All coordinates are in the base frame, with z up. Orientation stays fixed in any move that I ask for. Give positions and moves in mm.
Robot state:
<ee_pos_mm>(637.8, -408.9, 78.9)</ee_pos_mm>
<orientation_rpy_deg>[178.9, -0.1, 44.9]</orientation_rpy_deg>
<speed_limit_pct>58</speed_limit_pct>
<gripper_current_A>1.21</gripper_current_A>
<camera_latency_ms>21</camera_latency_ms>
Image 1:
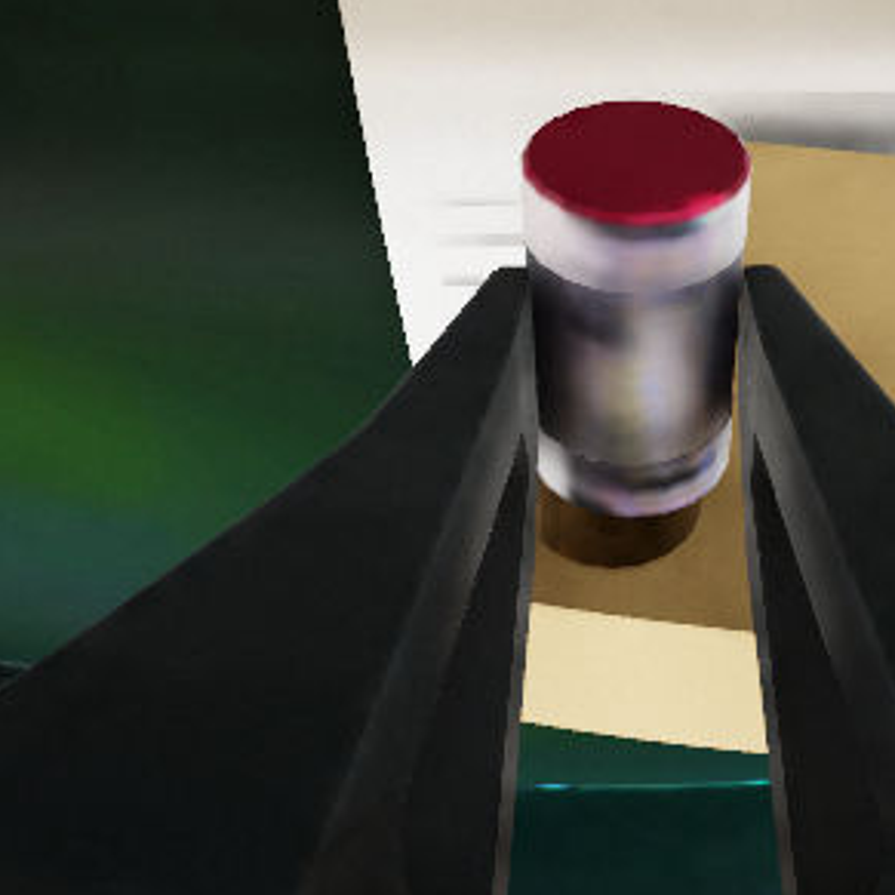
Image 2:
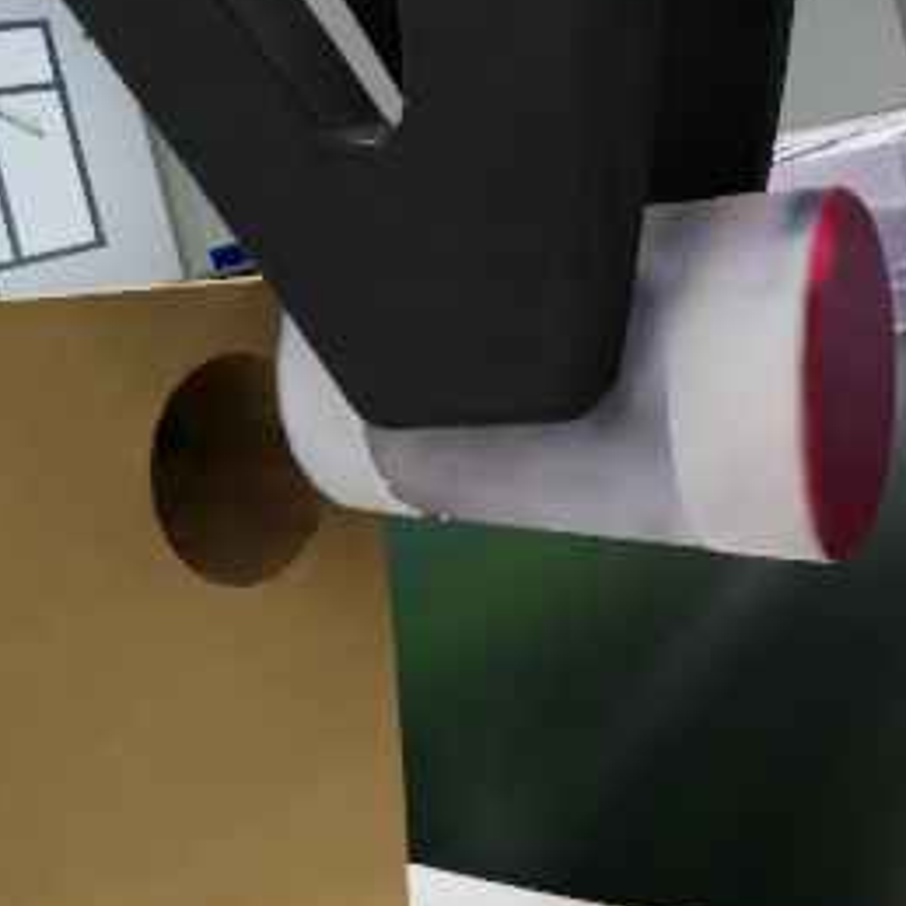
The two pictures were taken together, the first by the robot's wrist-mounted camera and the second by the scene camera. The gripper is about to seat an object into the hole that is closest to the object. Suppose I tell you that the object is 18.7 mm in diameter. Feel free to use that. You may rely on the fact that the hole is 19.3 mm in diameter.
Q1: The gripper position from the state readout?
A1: (637.8, -408.9, 78.9)
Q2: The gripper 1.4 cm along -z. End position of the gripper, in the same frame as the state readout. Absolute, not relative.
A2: (637.8, -408.9, 64.9)
